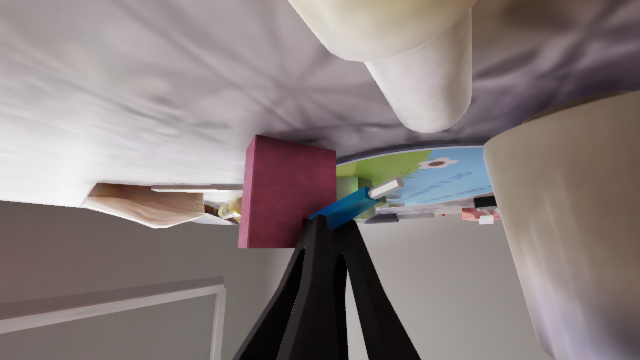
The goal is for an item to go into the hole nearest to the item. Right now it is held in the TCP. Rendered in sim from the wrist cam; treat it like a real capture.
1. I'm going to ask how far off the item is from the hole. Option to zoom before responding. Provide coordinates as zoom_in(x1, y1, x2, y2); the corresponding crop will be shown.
zoom_in(280, 150, 380, 250)
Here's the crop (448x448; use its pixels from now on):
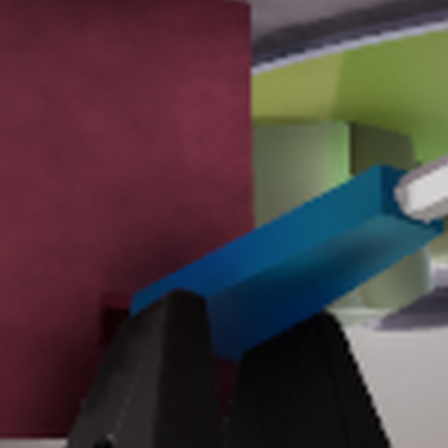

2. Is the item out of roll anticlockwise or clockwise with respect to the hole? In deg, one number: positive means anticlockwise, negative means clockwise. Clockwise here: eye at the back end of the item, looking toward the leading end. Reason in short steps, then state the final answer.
Across its leading end, its midline runs from [180, 350] to [184, 310]
Matched to the hole, that would run from [184, 351] to [180, 309]
So it's rolled about 12° clockwise
Answer: -12

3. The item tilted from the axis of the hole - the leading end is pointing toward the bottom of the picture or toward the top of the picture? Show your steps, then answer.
Leading end at [182, 330]
30 mm back along its center line: [346, 239]
If it were straight, that would be at [340, 307]
The difference has a component of 67.4 px toward the top of the picture
At about 11.13 px/mm, that's 67.4 / 11.13 = 6.1 mm
Its back end leans asin(6.1 / 30) = 12° that way, so its leading end points toward the bottom of the picture
Answer: Down

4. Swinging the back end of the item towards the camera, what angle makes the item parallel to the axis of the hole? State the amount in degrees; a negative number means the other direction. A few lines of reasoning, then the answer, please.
Leading end at [182, 330]
30 mm back along its center line: [346, 239]
If it were straight, that would be at [340, 307]
The difference has a component of 23.1 px further from the camera
At about 8.85 px/mm, that's 23.1 / 8.85 = 2.6 mm
Its back end leans asin(2.6 / 30) = 5° that way, so its leading end points nearer to the camera
Answer: 5

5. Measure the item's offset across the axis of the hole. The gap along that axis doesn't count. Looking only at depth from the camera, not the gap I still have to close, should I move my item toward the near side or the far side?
Toward the near side.

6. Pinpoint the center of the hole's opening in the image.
[158, 321]

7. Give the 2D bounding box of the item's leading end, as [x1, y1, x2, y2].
[127, 294, 233, 364]

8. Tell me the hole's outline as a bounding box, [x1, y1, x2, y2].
[99, 292, 213, 349]

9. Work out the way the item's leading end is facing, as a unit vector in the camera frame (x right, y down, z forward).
[-0.50, 0.42, 0.76]

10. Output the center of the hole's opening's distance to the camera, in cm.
12.4 cm

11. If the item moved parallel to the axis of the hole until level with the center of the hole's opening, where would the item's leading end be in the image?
[178, 330]
